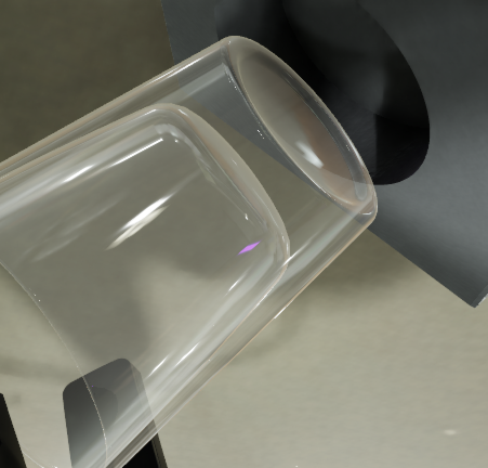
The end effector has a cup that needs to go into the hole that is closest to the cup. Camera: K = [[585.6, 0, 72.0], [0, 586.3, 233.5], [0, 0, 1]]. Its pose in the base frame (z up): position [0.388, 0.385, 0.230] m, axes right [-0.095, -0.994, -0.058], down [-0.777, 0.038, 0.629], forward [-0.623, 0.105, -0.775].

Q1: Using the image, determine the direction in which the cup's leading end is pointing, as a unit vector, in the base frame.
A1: [0.47, -0.82, -0.32]

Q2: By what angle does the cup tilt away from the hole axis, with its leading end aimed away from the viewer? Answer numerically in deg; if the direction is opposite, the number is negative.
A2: -11

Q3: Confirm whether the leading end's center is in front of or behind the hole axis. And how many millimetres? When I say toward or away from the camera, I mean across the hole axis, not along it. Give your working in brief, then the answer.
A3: Leading end at (297, 128), hole at (308, 82)
Gap along the axis ≈ 8.9 mm
Pushed straight in, it lands at (327, 102)
Its miss has a component of 0.3 px toward the viewer
Scale that way ≈ 2.43 px/mm
Offset = 0.3 / 2.43 = 0.1 mm
Final answer: 0.1 mm in front

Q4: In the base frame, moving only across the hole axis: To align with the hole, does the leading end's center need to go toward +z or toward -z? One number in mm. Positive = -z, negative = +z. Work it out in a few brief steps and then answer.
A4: Move toward the bottom of the picture ≈ -6.3 mm, along [-0.60, -0.62, 0.51]
Move away from the viewer ≈ 0.1 mm, along [-0.70, 0.10, -0.70]
z: -6.3 × 0.51 + 0.1 × -0.7 = -3.3 mm
Final answer: +3.3
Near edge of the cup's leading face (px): (328, 103)
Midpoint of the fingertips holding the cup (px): (11, 273)
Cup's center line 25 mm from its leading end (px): (204, 197)
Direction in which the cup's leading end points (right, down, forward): [0.79, -0.60, -0.13]
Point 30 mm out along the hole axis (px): (206, 168)
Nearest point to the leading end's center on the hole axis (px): (278, 107)
